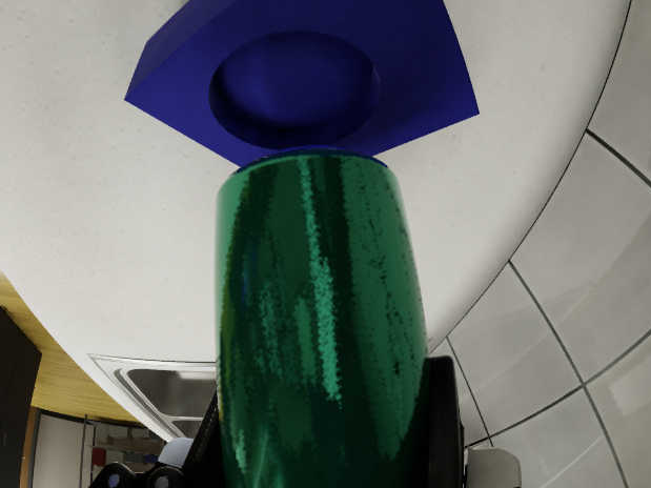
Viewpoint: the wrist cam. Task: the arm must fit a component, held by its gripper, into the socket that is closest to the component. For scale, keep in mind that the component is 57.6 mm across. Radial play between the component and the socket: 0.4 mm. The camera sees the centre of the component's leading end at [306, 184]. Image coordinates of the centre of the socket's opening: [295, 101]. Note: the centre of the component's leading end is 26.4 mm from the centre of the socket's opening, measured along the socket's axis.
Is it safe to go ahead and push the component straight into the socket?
No. Swing the component's back end 2.0° toward the camera, pivoting on its leading end. Move the component 1.6 mm left and 10.6 mm toward the camera. Then push it straight in.
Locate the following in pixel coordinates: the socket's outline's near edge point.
[288, 30]
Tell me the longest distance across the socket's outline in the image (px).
172 px
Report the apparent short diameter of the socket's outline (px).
119 px
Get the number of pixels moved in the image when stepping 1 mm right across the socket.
3.0
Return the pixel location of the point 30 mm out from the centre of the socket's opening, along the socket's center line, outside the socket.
[300, 178]
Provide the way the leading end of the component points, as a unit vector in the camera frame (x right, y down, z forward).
[-0.07, -0.89, 0.45]
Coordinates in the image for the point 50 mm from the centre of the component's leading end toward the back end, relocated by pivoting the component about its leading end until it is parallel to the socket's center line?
[318, 346]
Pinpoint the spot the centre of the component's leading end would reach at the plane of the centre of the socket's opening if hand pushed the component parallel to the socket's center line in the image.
[301, 121]
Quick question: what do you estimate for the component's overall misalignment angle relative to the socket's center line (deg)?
2.2°
